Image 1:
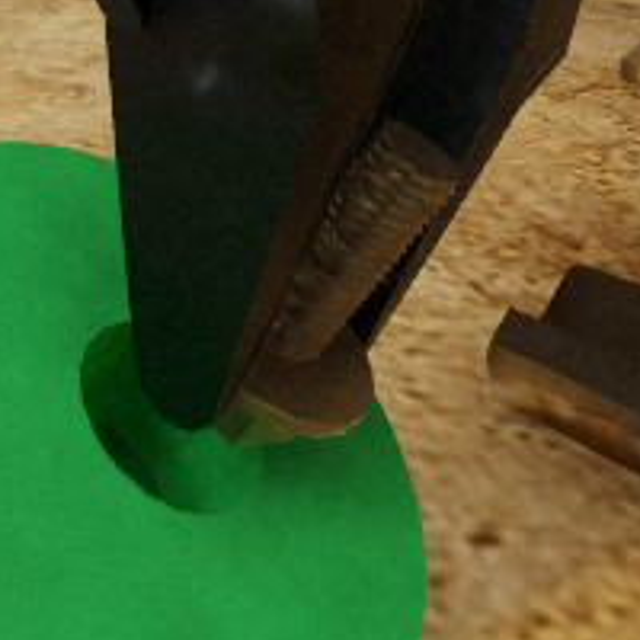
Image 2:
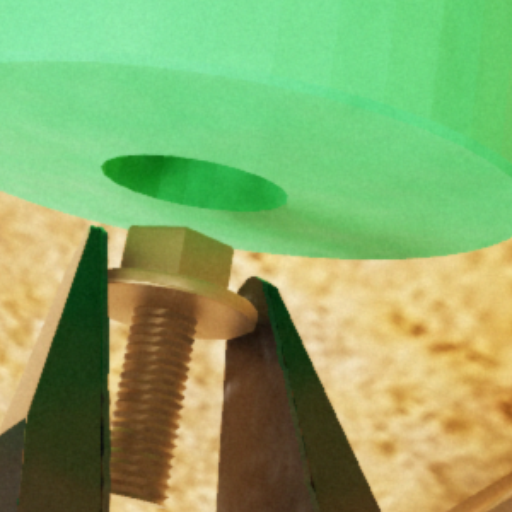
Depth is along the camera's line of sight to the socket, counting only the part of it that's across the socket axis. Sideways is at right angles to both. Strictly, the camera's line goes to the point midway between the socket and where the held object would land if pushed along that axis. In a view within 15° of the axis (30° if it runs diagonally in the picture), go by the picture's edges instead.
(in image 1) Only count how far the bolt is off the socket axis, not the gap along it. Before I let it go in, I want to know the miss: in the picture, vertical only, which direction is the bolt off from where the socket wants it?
Down
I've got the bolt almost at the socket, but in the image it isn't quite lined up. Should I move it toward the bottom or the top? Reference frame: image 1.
top
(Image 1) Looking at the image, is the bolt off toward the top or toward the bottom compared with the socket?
It's off toward the bottom of the image.
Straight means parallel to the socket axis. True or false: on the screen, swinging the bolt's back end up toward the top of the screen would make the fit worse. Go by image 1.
True
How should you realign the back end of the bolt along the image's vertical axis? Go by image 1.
Tilt it down
